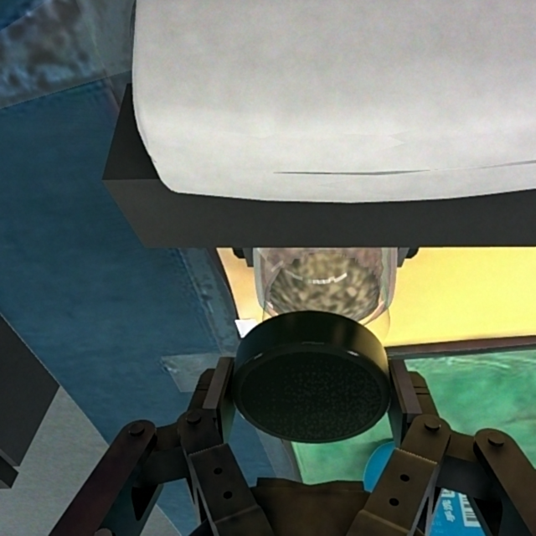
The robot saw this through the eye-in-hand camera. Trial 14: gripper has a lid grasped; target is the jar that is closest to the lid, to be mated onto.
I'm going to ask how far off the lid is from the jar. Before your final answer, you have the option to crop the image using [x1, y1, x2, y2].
[190, 260, 410, 480]
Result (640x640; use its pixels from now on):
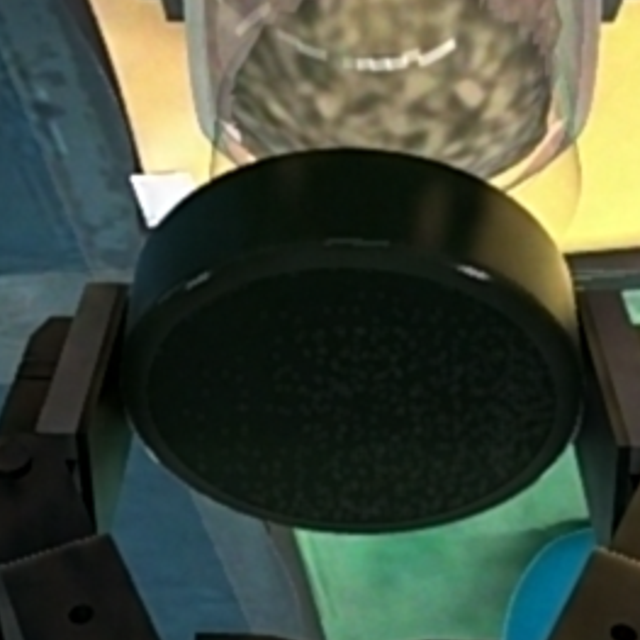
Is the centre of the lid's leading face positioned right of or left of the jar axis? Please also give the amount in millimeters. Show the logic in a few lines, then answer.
Leading end at [349, 305], jar at [391, 144]
Gap along the axis ≈ 33.6 mm
Pushed straight on, it lands at [350, 145]
Its miss has a component of 41.1 px left
Scale that way ≈ 5.99 px/mm
Offset = 41.1 / 5.99 = 6.9 mm
Answer: Left, 6.9 mm
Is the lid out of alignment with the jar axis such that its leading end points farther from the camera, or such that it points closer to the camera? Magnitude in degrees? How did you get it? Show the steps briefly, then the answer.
If it were straight, the lid would be seen about 52° from end-on
It's seen about 49° from end-on
Its back end leans 52 - 49 = 3° closer to the camera, so its leading end points farther from the camera
Answer: Farther, 3°
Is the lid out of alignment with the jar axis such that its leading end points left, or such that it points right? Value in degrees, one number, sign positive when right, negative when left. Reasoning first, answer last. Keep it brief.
Leading end at [349, 305]
10 mm back along its center line: [348, 359]
If it were straight, that would be at [348, 361]
The difference has a component of 0.1 px right
At about 7.01 px/mm, that's 0.1 / 7.01 = 0.0 mm
Its back end leans asin(0.0 / 10) = 0° that way
Answer: 0
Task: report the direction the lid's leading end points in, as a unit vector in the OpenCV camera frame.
[0.08, -0.60, 0.80]
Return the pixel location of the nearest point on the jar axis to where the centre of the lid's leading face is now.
[395, 304]
